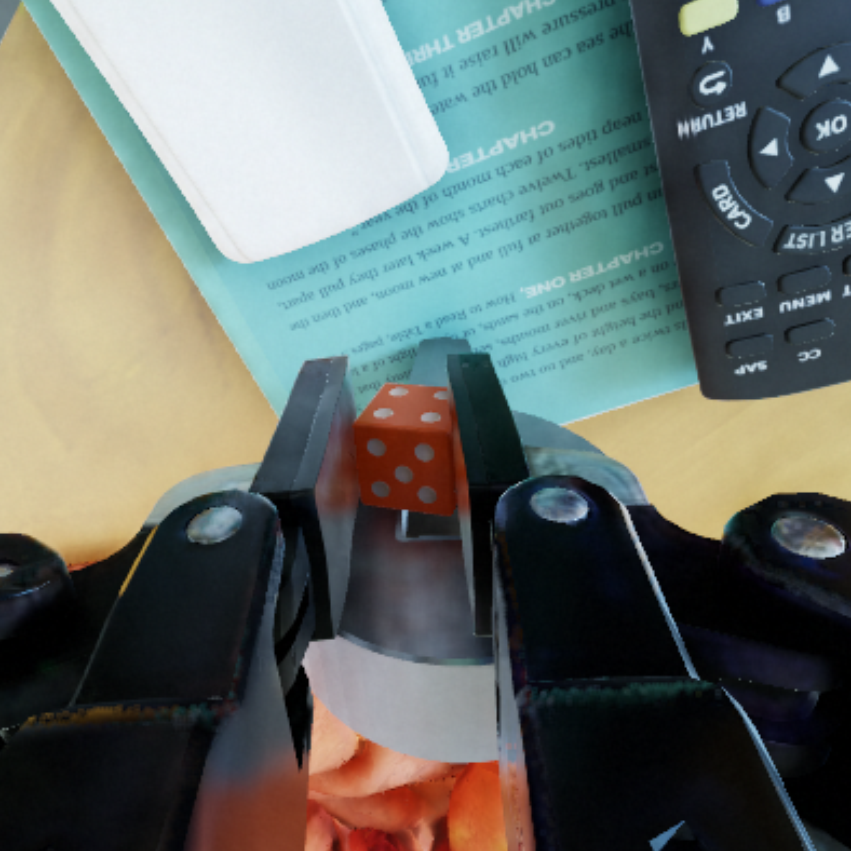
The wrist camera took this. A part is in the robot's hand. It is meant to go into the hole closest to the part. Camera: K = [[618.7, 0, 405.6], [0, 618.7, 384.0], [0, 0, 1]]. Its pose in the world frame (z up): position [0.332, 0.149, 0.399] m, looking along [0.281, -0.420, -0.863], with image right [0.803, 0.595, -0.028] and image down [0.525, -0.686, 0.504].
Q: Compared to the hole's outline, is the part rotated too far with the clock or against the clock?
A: with

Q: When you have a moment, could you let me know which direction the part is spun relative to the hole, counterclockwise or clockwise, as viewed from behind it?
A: Clockwise

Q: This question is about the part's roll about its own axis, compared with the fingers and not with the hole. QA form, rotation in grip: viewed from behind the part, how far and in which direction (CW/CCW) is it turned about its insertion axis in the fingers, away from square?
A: 18° CW

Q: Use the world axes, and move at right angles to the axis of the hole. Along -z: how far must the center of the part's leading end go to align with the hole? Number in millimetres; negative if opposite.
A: -2

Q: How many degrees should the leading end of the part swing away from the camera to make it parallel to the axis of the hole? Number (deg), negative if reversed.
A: 5

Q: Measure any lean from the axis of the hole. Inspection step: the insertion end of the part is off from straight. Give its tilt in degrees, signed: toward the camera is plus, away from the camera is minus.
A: 5°

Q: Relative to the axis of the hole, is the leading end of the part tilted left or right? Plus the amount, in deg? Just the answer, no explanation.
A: 1° right

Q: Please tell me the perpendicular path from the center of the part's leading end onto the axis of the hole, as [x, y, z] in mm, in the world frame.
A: [4.2, 3.5, 2.5]

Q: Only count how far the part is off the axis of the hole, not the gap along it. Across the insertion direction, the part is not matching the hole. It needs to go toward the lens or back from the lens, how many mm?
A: Toward the lens, 3 mm.

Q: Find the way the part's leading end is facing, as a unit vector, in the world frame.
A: [0.65, -0.76, 0.09]

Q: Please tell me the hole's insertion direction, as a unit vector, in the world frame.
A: [0.64, -0.77, 0.00]
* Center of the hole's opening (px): [453, 499]
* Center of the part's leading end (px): [419, 485]
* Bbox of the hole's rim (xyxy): [401, 466, 510, 537]
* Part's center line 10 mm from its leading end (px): [415, 431]
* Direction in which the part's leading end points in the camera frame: [0.07, 0.90, 0.42]
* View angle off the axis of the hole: 49°

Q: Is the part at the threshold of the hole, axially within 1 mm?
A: Yes
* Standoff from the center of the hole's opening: 1 mm
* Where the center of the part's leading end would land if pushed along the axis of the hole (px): [419, 490]
